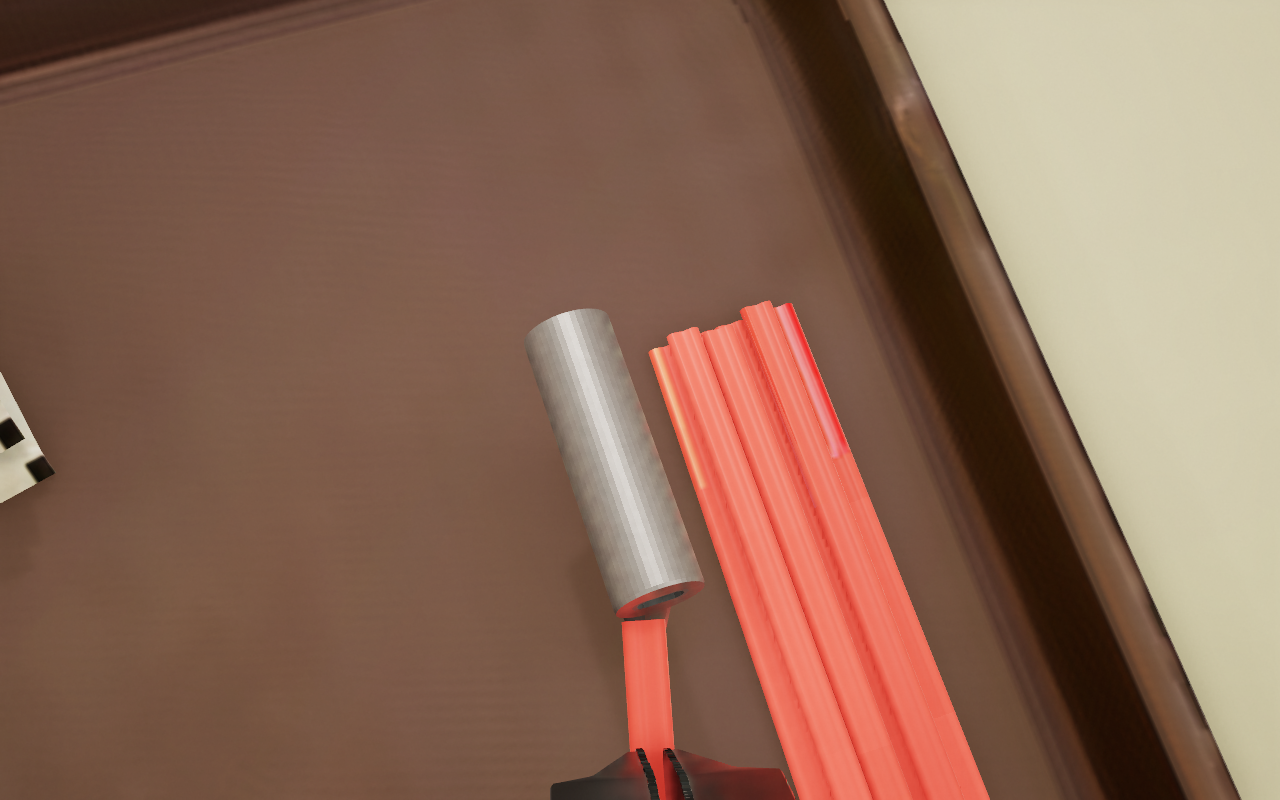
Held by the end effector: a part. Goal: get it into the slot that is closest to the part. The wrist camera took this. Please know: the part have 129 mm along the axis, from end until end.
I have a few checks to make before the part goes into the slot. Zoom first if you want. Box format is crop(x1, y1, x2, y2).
crop(520, 520, 800, 800)
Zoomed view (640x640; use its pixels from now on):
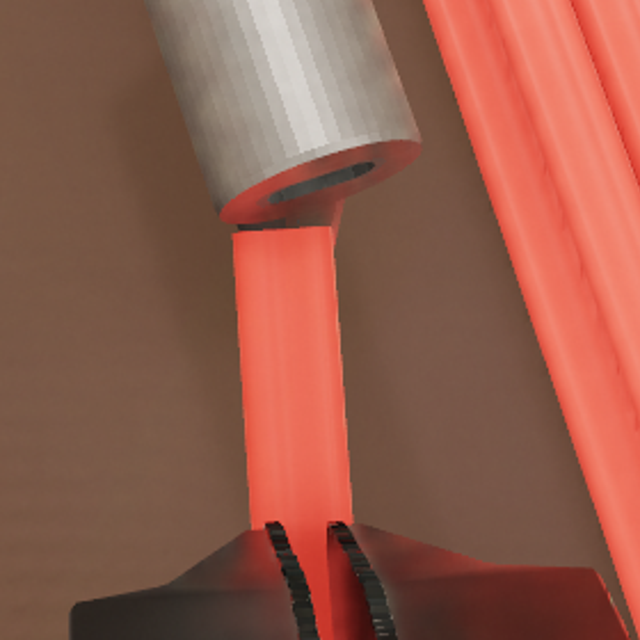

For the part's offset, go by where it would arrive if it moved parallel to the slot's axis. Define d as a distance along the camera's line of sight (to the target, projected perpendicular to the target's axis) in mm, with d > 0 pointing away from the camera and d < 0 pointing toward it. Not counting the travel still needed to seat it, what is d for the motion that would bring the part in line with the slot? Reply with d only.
-2.6

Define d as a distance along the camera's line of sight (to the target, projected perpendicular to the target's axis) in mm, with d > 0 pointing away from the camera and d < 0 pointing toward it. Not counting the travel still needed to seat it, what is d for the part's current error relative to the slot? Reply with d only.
2.6

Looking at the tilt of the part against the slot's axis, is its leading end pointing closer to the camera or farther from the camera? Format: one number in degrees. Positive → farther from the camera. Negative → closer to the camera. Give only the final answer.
-7

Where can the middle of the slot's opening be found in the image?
[321, 182]

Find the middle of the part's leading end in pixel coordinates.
[282, 230]

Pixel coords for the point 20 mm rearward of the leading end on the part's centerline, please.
[303, 540]

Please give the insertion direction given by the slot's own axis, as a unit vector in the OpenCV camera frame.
[-0.32, -0.88, 0.34]

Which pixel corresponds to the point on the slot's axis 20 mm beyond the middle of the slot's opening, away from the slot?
[423, 474]

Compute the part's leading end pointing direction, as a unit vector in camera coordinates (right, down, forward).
[-0.07, -0.97, 0.22]

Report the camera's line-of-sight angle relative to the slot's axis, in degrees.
77°

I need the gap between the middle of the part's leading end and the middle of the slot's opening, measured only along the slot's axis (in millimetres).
1.6 mm

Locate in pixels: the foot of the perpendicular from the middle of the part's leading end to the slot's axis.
[328, 205]

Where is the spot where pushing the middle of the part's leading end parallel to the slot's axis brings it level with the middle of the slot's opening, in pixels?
[274, 208]
